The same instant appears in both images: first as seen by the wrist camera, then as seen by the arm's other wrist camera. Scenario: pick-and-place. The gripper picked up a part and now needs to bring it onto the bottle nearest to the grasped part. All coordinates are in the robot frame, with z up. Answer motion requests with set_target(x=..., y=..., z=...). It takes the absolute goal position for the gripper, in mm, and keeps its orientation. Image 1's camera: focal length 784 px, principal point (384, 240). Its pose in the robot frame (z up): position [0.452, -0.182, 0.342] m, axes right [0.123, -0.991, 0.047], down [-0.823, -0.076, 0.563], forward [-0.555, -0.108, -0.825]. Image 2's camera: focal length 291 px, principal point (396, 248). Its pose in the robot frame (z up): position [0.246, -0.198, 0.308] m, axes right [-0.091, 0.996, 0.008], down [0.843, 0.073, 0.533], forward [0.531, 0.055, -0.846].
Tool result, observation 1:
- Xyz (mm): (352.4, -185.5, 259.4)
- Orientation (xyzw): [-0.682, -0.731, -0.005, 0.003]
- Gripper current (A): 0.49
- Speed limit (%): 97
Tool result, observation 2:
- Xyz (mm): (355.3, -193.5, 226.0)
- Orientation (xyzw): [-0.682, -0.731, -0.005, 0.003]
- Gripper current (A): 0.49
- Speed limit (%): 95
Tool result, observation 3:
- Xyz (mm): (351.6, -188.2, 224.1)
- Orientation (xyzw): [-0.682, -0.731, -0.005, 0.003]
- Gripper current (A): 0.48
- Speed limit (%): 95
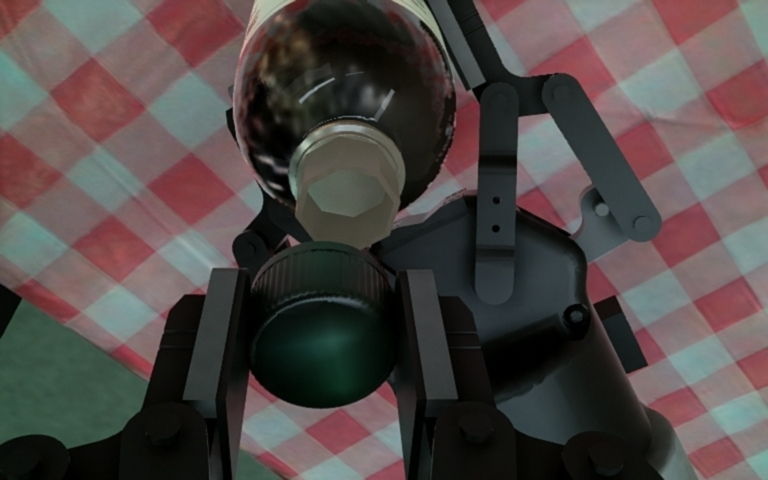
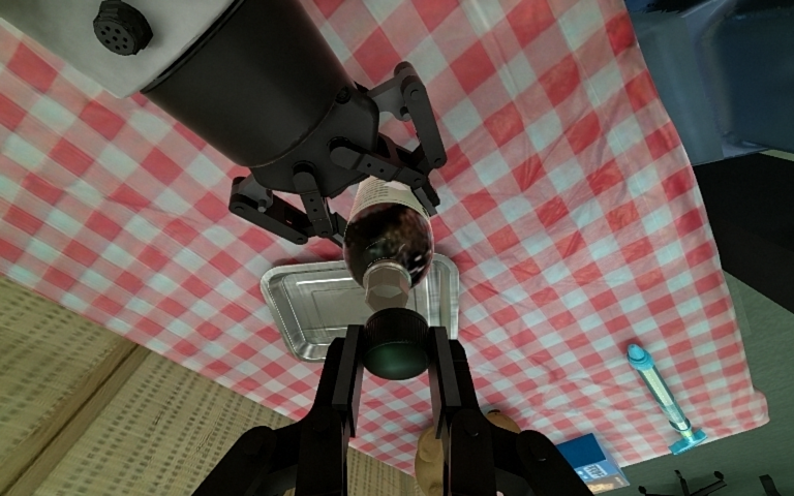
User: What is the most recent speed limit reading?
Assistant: 95%

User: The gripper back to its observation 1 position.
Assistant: set_target(x=352.4, y=-185.5, z=259.4)

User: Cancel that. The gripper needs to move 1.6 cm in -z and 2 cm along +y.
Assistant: set_target(x=351.6, y=-168.2, z=208.1)
